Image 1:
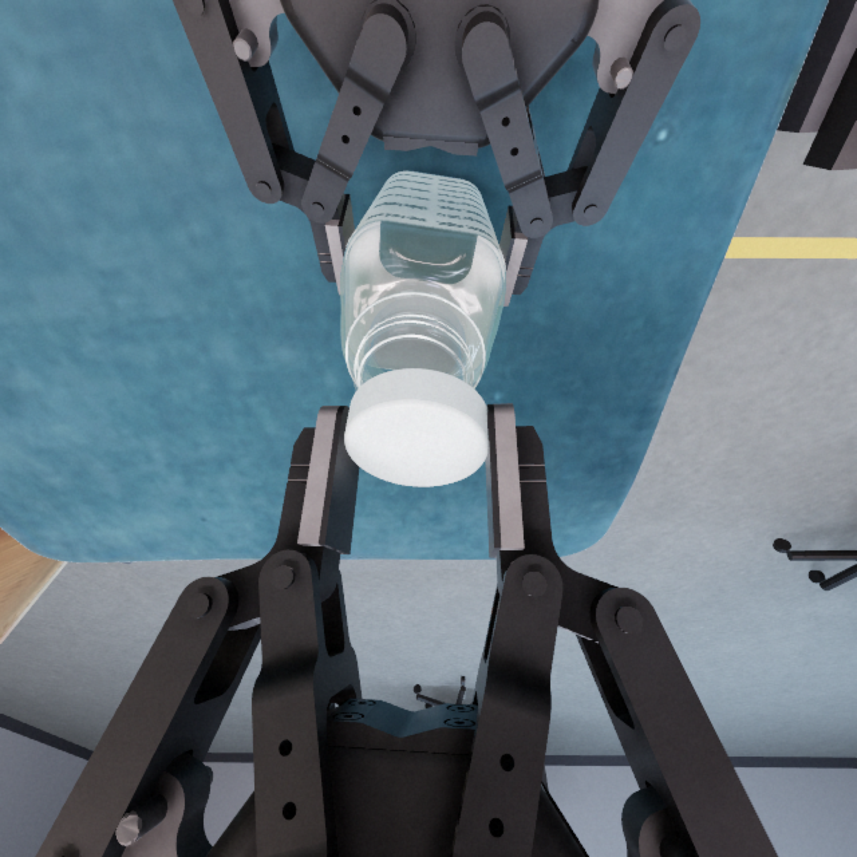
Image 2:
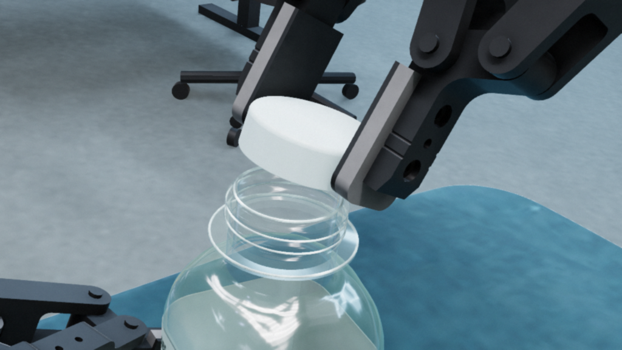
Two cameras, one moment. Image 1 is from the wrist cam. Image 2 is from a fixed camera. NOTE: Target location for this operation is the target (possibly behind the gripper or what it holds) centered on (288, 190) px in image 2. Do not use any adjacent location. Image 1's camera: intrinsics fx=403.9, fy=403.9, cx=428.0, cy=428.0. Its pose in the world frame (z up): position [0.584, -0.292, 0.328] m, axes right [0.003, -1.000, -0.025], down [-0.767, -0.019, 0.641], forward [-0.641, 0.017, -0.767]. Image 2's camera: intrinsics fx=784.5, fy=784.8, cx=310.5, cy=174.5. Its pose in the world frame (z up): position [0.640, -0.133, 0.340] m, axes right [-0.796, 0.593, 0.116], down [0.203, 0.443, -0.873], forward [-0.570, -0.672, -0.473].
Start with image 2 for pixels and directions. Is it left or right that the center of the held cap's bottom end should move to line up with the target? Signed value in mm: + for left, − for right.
3.3

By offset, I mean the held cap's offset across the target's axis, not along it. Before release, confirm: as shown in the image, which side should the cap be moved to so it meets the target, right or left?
Left

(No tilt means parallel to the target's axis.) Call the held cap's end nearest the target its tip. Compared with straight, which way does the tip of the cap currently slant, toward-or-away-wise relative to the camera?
Toward the camera

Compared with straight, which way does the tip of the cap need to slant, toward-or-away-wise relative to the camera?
Away from the camera

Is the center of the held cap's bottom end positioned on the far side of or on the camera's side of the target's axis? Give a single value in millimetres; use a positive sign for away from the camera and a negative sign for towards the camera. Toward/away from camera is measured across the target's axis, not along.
5.4

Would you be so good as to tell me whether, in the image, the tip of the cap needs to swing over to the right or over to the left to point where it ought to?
It needs to swing 10.3° over to the right.
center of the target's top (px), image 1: (412, 385)
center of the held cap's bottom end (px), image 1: (418, 418)
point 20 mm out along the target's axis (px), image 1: (408, 429)
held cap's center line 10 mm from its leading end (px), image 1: (416, 446)
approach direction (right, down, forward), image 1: [0.02, -0.64, 0.77]
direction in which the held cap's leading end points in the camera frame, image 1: [0.05, -0.79, 0.62]
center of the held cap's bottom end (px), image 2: (304, 159)
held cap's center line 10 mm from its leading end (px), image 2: (314, 127)
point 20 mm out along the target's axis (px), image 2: (296, 127)
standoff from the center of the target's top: 7.8 mm
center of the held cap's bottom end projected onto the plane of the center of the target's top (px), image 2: (301, 183)
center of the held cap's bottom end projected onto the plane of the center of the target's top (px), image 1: (420, 402)

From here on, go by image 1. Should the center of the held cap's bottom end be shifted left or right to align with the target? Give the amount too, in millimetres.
left, 2.6 mm

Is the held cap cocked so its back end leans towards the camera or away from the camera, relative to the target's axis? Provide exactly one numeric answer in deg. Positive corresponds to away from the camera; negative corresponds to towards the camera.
12.1

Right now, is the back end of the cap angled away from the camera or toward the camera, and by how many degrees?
Away from the camera, 12.1 degrees
